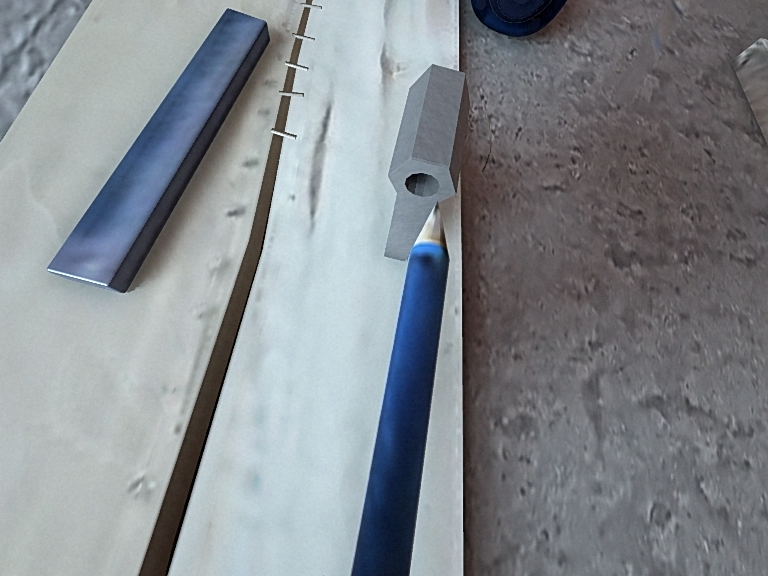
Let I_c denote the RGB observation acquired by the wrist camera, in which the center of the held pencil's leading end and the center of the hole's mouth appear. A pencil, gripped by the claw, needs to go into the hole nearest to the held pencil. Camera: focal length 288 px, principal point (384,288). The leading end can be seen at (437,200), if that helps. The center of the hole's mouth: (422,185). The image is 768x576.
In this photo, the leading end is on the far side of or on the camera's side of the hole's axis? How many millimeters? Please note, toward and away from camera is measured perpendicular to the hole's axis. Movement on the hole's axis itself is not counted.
far side, 2.6 mm
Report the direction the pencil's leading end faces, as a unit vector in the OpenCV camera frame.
[0.19, -0.92, 0.34]
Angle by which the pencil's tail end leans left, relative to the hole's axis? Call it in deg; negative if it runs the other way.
-1
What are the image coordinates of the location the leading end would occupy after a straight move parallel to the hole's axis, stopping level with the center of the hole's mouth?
(438,195)
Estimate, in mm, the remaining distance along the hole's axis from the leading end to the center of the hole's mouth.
1.4 mm
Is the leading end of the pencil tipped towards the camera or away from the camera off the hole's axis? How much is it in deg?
away, 1 degree
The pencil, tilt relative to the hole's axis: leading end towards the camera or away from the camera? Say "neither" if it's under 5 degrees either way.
neither
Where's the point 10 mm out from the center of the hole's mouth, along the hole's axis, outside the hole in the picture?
(414,223)
